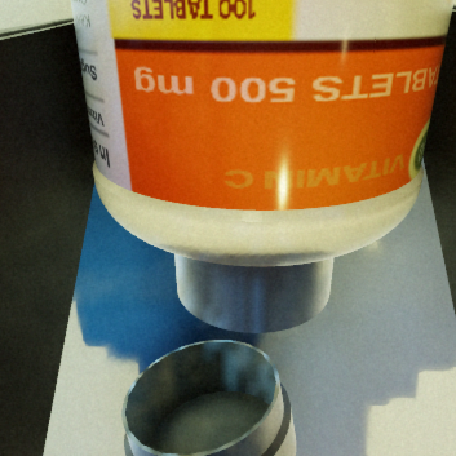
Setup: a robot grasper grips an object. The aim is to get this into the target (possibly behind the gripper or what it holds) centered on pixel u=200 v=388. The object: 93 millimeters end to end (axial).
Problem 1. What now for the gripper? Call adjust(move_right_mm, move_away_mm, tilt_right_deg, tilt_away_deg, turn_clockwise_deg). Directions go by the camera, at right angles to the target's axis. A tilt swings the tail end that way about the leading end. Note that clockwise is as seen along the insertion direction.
adjust(-16.1, 0.5, -9, 7, 0)

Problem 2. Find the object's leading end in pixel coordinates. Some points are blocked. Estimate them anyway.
(253, 282)

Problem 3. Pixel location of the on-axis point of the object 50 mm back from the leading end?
(258, 20)

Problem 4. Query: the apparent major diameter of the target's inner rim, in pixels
156 px

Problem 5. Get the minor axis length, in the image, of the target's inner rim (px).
105 px

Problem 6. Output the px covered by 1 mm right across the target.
4.4

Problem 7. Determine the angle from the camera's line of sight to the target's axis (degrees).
50 degrees

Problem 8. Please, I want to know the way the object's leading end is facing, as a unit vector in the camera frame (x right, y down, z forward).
[0.00, 0.90, 0.44]

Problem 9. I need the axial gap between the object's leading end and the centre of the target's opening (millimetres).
24.2 mm

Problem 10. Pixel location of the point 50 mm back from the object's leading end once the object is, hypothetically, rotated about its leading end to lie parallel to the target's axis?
(207, 26)

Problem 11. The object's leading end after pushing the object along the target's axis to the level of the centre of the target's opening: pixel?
(269, 373)
